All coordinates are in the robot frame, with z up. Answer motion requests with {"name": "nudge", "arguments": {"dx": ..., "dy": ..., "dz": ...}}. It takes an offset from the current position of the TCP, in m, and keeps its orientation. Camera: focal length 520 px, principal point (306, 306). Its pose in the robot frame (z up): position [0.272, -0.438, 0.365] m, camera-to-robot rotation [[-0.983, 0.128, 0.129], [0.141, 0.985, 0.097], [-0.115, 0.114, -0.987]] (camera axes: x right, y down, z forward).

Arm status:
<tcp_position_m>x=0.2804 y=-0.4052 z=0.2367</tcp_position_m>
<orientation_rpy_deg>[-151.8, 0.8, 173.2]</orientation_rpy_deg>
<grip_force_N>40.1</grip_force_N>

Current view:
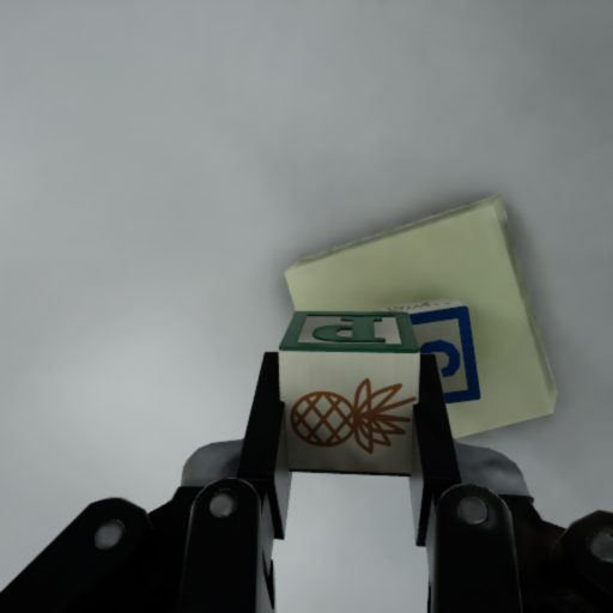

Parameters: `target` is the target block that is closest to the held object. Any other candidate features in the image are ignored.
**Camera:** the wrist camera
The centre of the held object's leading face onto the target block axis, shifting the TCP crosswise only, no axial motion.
{"name": "nudge", "arguments": {"dx": -0.0217, "dy": 0.0063, "dz": 0.0000}}
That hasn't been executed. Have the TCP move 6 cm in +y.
{"name": "nudge", "arguments": {"dx": 0.0000, "dy": 0.0600, "dz": 0.0000}}
